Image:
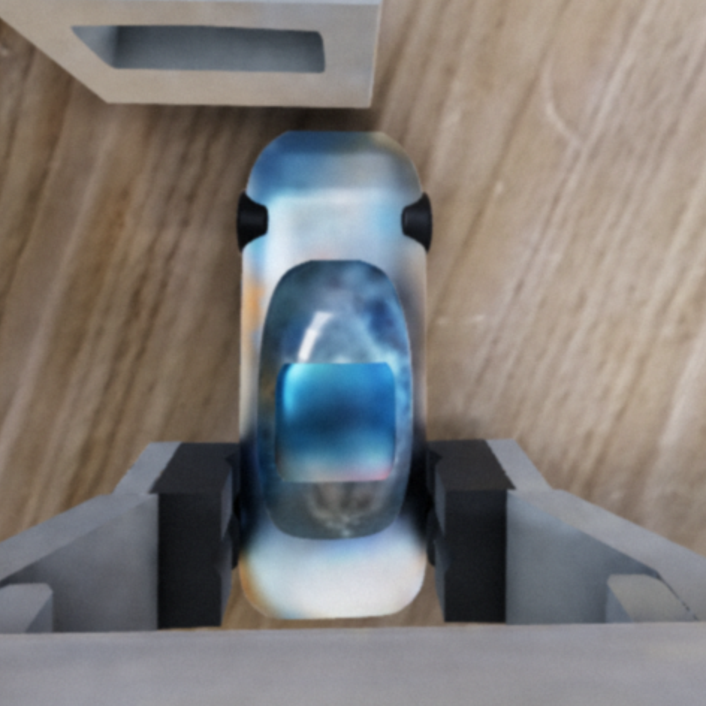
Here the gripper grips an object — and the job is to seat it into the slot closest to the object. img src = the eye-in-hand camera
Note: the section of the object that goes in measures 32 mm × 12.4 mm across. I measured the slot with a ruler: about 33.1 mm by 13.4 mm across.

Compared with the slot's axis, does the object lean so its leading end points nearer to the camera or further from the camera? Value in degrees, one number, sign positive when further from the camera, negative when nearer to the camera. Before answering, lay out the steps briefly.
If it were straight, the object would be seen about 72° from end-on
It's seen about 79° from end-on
Its rear end leans 79 - 72 = 7° further from the camera, so its leading end points nearer to the camera
So: -7
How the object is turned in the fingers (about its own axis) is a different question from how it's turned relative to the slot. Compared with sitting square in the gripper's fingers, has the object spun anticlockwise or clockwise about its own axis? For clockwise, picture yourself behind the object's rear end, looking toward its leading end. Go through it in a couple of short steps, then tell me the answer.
Across its leading end, its midline runs from (274, 130) to (394, 132)
Square in the fingers, that would run from (275, 131) to (394, 132)
So it's rolled about 2° clockwise
So: Clockwise
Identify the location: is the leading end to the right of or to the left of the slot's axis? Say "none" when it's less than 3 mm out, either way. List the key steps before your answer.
Leading end at (335, 131), slot at (206, 50)
Gap along the axis ≈ 5.8 mm
Pushed straight in, it lands at (335, 99)
Its miss has a component of 130.4 px to the right
Scale that way ≈ 6.45 px/mm
Offset = 130.4 / 6.45 = 20.2 mm
So: Right
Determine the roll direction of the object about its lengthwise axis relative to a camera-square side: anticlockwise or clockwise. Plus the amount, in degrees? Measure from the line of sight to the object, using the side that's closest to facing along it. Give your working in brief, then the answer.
Across its leading end, its midline runs from (274, 130) to (394, 132)
Square to the camera, that would run from (275, 131) to (394, 132)
So it's rolled about 1° clockwise
So: Clockwise, 1°
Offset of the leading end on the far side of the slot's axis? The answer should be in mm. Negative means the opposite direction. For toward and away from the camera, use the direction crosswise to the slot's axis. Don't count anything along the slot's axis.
14.3
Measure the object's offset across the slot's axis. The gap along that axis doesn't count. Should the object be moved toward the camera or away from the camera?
toward the camera
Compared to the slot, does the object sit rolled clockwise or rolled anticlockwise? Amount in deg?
Clockwise, 3°
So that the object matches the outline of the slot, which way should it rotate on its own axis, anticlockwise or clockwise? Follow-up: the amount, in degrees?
Anticlockwise, 3°
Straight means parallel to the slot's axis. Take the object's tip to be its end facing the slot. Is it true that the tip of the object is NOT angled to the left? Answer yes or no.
no
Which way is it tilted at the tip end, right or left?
left
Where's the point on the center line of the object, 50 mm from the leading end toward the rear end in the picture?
(333, 429)
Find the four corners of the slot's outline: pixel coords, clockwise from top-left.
(62, 22), (321, 27), (326, 73), (110, 68)
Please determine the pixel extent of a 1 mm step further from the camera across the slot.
3.4
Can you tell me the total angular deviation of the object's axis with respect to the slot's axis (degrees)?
7°
